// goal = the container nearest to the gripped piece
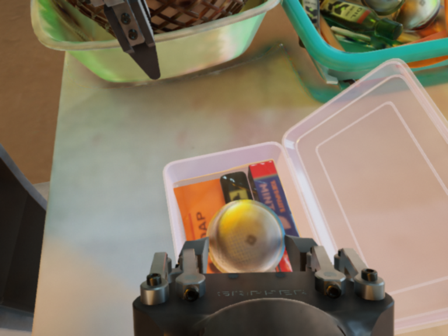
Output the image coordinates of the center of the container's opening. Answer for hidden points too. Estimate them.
(245, 237)

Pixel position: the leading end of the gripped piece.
(245, 239)

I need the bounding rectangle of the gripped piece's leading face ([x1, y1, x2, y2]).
[205, 199, 285, 280]

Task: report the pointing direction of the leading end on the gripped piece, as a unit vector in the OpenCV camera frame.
[0.02, 0.20, 0.98]

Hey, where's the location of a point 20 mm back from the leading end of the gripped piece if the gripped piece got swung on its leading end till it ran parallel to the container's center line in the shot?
(246, 230)

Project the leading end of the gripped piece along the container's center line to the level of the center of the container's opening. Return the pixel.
(244, 243)

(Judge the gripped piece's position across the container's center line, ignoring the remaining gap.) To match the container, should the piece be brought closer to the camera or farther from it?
Farther

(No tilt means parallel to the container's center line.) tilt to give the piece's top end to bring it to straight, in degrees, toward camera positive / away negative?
-17°

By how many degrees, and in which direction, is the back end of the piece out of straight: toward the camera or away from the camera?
17°, toward the camera
